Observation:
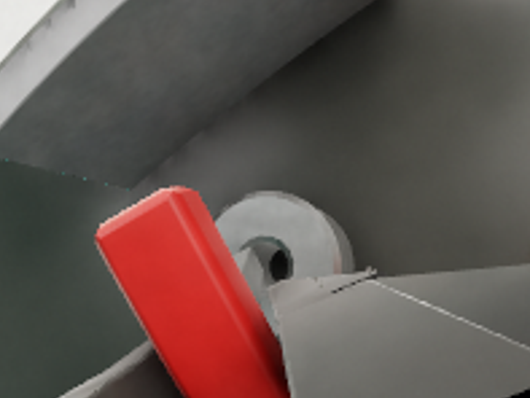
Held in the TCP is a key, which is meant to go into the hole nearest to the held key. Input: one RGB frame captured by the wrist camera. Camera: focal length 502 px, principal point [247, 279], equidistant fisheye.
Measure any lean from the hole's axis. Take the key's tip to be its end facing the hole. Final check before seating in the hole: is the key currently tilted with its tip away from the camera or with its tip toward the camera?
It is tilted with its tip 16.5° away from the camera.
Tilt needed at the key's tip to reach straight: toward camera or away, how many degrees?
Toward, 16.5°
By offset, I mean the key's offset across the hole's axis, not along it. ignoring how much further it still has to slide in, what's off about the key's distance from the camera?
it's too far
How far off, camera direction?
3.5 mm too far from the camera.
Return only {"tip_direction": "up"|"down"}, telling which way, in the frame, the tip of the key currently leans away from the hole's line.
{"tip_direction": "up"}
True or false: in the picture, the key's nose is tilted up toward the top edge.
True
